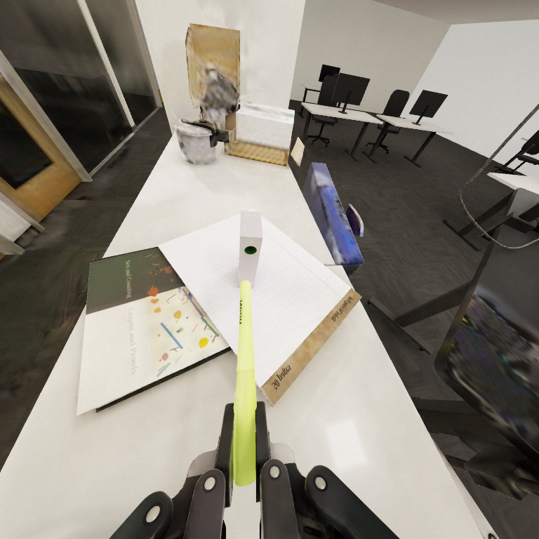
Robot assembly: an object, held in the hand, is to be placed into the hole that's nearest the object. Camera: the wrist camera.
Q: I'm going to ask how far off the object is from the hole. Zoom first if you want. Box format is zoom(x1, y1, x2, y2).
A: zoom(190, 210, 310, 330)
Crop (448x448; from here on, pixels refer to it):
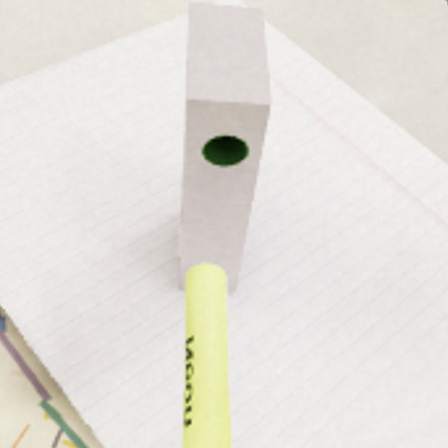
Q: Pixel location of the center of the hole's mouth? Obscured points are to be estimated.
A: (225, 151)
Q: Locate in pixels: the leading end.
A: (205, 270)
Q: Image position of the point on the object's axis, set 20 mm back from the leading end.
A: (205, 338)
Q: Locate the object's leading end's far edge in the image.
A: (206, 280)
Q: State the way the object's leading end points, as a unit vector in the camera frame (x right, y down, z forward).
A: [-0.08, -0.80, 0.59]
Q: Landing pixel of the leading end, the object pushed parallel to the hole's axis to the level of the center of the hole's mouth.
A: (205, 148)
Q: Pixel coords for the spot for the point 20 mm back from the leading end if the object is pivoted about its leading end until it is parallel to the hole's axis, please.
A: (206, 339)
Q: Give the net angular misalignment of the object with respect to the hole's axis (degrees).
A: 0°
